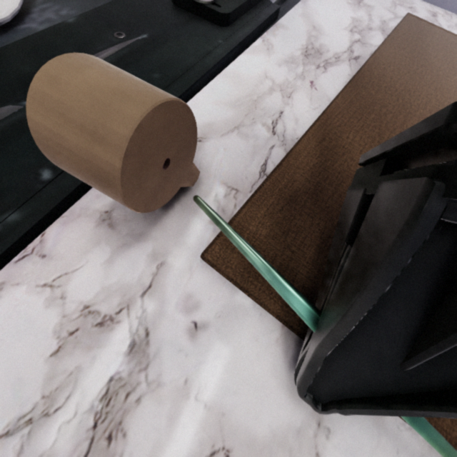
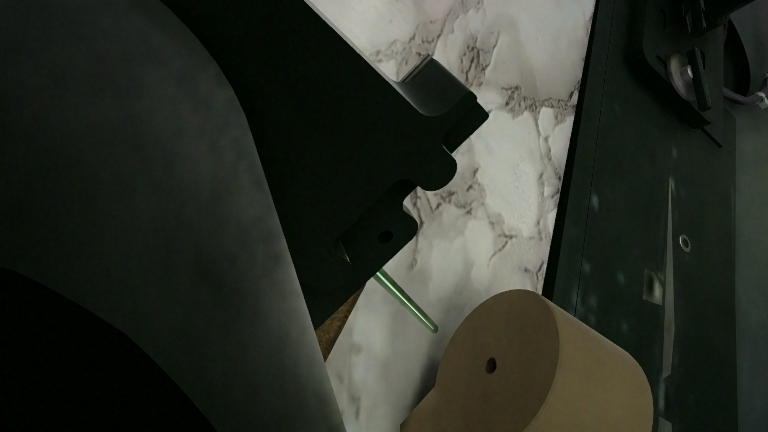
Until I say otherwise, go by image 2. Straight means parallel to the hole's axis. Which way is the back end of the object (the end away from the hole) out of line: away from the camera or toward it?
Away from the camera
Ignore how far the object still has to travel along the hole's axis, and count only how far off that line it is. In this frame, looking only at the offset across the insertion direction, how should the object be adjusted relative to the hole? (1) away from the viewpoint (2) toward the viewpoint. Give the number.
2
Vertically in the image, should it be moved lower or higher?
Lower
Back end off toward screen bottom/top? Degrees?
Toward screen top, 13°
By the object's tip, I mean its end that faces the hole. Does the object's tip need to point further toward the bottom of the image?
No
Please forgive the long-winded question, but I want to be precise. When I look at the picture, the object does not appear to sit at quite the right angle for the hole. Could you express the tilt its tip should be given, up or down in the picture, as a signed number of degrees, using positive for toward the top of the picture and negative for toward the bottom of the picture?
+13°
